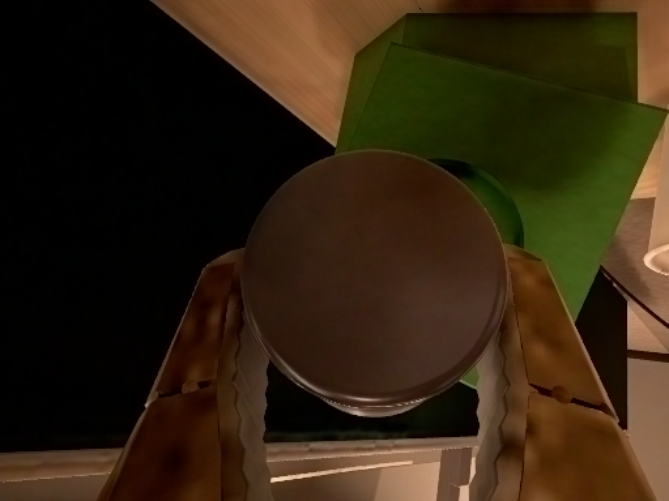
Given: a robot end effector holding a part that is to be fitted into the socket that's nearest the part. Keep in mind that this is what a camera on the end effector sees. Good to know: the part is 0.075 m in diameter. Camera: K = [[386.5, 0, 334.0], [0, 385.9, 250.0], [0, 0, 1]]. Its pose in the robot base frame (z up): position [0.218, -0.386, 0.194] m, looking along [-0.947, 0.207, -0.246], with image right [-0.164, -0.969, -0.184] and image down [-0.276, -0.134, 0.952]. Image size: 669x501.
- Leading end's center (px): (370, 323)
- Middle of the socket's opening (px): (433, 239)
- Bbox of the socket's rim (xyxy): [352, 158, 523, 322]
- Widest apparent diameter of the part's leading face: 176 px
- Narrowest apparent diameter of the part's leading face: 172 px
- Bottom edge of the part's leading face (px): (371, 416)
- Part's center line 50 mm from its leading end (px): (370, 307)

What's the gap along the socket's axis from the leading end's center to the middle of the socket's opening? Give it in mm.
Can't tell exactly from nearly end-on: roughly 9 to 28 mm. A look from the side would help.
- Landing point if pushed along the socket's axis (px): (376, 319)
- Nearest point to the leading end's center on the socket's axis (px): (432, 236)
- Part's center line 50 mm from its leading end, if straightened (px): (341, 343)

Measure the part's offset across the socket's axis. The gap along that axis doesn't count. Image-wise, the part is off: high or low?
Low

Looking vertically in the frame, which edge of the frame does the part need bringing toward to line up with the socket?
The top edge

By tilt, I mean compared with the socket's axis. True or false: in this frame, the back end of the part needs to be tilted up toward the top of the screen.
False

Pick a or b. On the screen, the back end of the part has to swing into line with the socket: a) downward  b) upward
a

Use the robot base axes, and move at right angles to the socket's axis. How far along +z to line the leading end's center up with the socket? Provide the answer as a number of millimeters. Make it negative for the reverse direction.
-39.3

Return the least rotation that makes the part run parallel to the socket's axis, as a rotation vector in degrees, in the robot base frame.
[-1, -14, 8]

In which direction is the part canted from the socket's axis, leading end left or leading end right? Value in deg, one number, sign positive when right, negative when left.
-10

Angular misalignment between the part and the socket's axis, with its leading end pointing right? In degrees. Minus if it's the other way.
-10

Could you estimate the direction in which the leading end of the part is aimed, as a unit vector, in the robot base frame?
[-1.00, 0.07, 0.02]

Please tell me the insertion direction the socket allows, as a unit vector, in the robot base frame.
[-0.97, -0.07, -0.23]
